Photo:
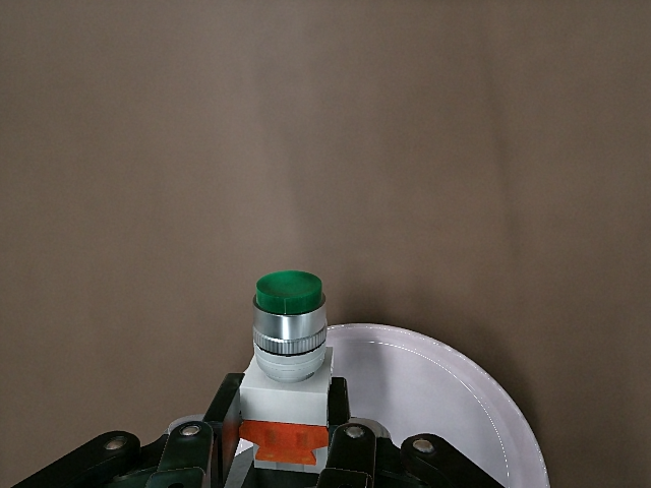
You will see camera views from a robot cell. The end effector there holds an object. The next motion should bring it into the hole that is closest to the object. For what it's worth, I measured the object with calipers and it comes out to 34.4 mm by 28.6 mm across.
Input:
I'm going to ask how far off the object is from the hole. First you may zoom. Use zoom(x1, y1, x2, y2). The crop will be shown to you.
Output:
zoom(130, 158, 460, 488)
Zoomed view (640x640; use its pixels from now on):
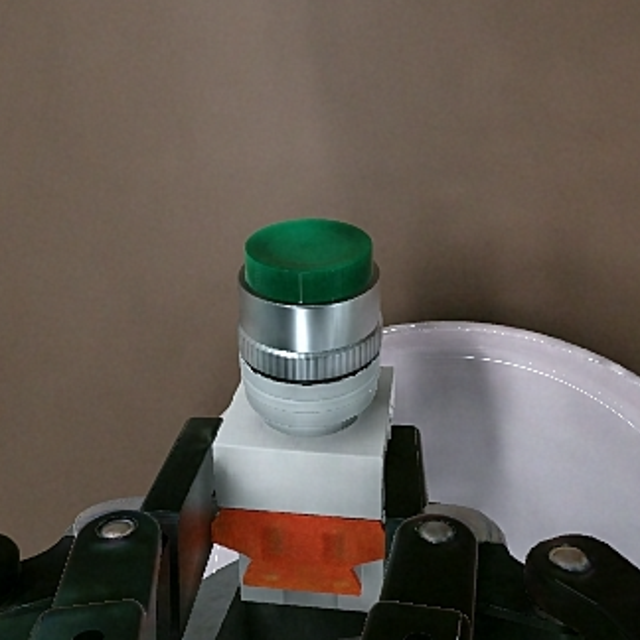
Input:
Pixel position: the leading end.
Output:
[314, 586]
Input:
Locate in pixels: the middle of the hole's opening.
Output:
[297, 606]
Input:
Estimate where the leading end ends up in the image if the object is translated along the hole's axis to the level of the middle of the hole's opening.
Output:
[323, 636]
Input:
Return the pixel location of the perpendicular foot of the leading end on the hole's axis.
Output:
[289, 560]
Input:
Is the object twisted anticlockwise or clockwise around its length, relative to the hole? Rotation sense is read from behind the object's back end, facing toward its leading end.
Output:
clockwise
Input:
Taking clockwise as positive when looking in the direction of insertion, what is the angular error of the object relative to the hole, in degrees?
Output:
3°
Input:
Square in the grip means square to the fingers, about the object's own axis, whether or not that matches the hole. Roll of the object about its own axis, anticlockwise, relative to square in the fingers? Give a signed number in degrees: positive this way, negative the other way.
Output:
-6
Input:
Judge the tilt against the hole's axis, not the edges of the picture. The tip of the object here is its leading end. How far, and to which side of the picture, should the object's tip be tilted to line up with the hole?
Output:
6° to the right
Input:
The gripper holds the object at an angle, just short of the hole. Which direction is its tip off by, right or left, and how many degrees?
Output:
Left, 6 degrees
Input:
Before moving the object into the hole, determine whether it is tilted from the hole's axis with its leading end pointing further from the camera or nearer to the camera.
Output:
further
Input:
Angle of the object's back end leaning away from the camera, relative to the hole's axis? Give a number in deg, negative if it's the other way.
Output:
-21
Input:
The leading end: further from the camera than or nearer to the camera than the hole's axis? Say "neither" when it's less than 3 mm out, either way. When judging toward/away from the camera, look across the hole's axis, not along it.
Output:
nearer
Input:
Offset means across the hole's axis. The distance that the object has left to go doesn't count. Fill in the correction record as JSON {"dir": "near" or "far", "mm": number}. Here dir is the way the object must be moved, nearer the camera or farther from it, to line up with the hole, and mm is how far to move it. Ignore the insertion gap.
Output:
{"dir": "far", "mm": 14.6}
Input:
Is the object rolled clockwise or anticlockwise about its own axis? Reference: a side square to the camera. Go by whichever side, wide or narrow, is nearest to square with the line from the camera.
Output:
clockwise
